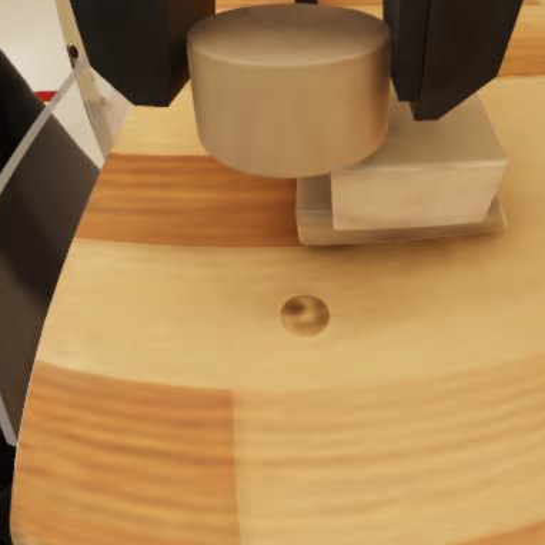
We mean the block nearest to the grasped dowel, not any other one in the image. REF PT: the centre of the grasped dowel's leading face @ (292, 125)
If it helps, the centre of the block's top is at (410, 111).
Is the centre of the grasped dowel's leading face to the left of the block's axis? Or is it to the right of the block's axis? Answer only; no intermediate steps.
Left
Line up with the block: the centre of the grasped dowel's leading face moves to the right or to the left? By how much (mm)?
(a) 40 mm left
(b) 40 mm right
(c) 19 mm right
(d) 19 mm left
c
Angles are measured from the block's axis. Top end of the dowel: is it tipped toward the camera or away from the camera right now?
away
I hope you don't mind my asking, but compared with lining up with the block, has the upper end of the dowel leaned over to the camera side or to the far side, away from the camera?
Far side
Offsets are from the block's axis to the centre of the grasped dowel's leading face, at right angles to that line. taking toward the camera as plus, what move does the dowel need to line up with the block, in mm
-16 mm
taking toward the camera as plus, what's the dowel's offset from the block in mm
+16 mm
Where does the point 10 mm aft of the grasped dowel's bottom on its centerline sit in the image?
(289, 58)
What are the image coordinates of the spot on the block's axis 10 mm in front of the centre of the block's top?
(414, 64)
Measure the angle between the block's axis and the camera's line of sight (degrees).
53 deg
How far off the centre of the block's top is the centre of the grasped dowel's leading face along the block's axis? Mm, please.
9 mm
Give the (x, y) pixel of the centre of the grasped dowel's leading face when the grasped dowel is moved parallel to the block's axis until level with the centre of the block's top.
(297, 171)
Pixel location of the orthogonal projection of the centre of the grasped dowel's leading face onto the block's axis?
(414, 68)
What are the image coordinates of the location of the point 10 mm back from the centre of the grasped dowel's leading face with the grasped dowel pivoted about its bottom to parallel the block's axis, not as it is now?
(287, 64)
